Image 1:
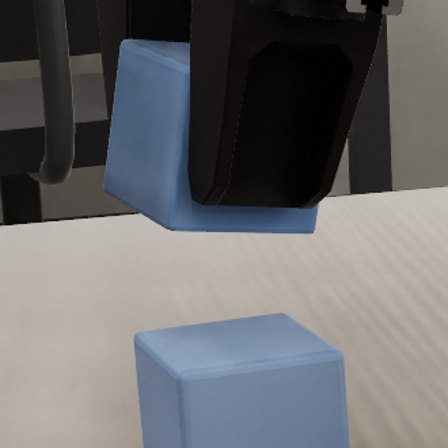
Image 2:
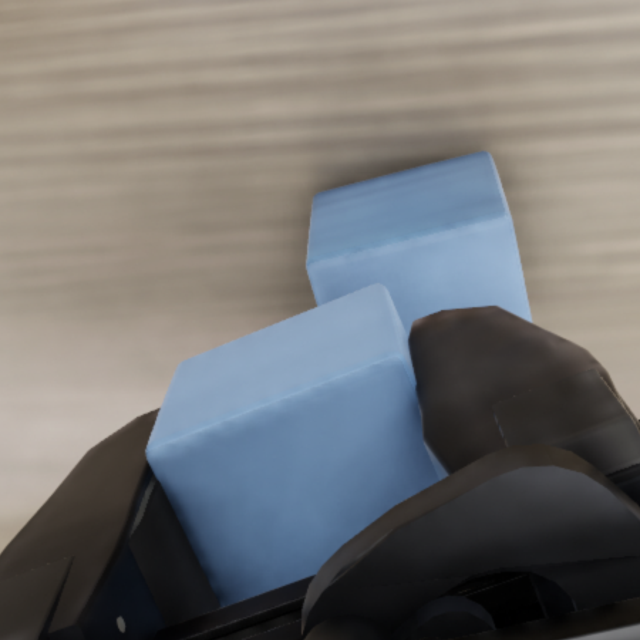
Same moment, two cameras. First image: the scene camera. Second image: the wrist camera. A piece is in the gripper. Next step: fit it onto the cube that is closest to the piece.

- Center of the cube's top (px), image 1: x=235, y=339
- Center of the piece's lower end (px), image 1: x=207, y=212
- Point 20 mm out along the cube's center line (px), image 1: x=228, y=225
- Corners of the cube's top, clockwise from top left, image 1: x=131, y=330, x=287, y=309, x=345, y=349, x=176, y=373
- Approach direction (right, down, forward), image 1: [0.06, 0.96, 0.27]
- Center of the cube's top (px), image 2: x=427, y=327
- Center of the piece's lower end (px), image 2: x=320, y=417
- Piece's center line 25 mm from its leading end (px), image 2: x=319, y=508
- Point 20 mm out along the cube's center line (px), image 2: x=438, y=402
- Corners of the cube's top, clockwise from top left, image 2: x=302, y=261, x=511, y=214, x=548, y=391, x=351, y=429
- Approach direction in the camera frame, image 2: [0.08, -0.40, 0.91]
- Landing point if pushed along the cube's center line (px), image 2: x=322, y=344
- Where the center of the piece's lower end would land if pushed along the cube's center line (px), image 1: x=213, y=318
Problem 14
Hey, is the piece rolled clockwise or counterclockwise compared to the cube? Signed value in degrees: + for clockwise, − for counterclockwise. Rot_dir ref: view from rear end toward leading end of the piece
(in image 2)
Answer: -9
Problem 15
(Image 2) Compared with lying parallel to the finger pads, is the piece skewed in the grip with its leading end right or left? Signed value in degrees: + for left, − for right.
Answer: -1
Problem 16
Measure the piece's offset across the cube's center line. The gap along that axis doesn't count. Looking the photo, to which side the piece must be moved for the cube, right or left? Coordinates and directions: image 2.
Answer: Right
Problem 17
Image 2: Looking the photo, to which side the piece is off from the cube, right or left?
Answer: Left
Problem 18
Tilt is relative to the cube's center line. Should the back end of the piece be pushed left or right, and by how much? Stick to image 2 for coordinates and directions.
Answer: Left, 2°
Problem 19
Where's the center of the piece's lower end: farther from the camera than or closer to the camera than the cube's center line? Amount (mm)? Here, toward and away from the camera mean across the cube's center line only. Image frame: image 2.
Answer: Farther, 2.0 mm
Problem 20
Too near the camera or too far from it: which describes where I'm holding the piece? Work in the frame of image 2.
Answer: Too far from it.
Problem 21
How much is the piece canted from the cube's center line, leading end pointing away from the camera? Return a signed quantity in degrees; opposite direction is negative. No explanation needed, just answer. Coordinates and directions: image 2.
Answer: 11
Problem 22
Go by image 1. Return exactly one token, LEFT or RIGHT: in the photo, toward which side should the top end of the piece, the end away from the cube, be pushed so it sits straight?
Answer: LEFT
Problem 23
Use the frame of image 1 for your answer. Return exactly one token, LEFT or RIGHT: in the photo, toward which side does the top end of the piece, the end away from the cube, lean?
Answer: RIGHT
